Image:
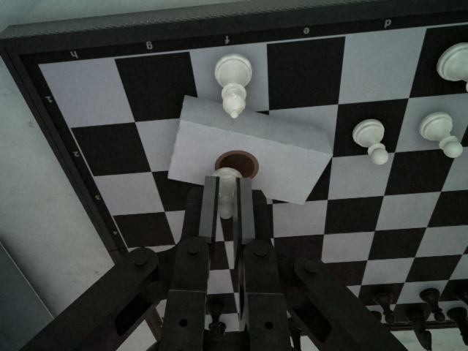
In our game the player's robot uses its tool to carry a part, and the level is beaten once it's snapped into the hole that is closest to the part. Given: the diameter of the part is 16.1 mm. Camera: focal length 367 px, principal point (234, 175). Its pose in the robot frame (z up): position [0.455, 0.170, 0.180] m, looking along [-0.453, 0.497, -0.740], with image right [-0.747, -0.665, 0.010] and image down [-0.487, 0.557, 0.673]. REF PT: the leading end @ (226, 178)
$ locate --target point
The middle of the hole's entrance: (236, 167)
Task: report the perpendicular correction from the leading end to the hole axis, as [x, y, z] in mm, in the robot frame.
[-0.2, -7.3, 0.0]

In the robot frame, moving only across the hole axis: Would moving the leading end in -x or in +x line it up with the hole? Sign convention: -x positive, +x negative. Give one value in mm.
0.2

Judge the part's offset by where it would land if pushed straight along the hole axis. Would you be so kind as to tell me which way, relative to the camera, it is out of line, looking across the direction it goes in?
Away from the camera

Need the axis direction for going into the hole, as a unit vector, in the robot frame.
[0.00, 0.00, -1.00]

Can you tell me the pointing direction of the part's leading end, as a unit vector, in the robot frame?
[-0.02, -0.01, -1.00]
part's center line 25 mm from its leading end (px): (225, 215)
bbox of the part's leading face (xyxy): [211, 166, 242, 190]
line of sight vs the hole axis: 41 degrees
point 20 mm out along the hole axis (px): (237, 195)
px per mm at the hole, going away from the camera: 1.5
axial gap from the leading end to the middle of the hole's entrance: 2.5 mm
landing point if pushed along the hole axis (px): (226, 175)
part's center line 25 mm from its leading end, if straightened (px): (226, 215)
